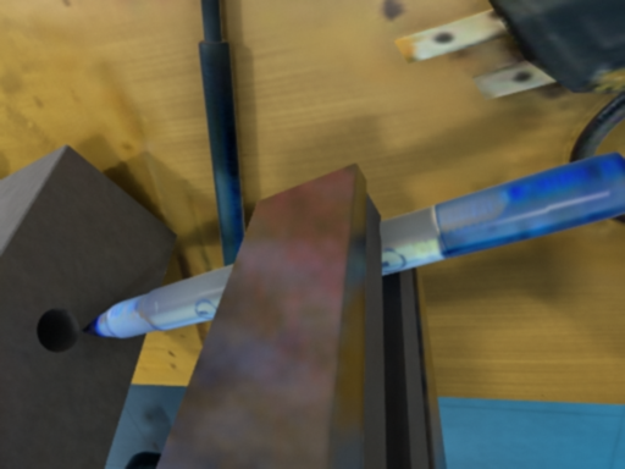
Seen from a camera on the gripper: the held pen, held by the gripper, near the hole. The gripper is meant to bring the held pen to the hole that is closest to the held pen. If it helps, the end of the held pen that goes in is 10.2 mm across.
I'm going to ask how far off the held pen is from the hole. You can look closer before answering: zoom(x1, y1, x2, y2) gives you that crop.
zoom(10, 240, 180, 410)
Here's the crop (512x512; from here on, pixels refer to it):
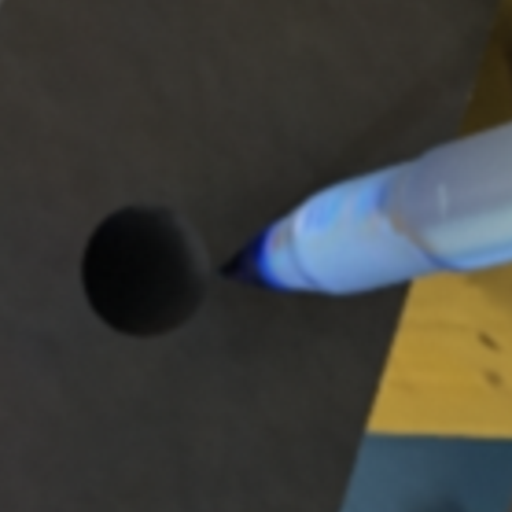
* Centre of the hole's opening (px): (148, 269)
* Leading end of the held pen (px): (220, 273)
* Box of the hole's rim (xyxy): [81, 203, 209, 337]
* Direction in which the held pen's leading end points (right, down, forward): [-0.87, 0.27, 0.42]
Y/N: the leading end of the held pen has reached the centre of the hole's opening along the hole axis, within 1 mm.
Yes
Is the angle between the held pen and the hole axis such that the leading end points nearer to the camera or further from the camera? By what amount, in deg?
1° further
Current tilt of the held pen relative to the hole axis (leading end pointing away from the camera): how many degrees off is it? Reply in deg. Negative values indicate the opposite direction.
+1
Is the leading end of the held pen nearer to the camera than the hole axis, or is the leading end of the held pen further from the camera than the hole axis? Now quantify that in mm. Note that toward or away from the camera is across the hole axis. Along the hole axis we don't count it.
5.8 mm further
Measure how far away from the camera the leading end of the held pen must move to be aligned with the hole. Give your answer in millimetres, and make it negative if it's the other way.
-5.8
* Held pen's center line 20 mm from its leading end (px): (380, 229)
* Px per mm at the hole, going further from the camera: 11.5
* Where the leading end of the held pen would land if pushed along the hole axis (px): (215, 274)
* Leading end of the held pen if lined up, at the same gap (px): (153, 268)
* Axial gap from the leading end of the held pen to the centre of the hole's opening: 0.6 mm
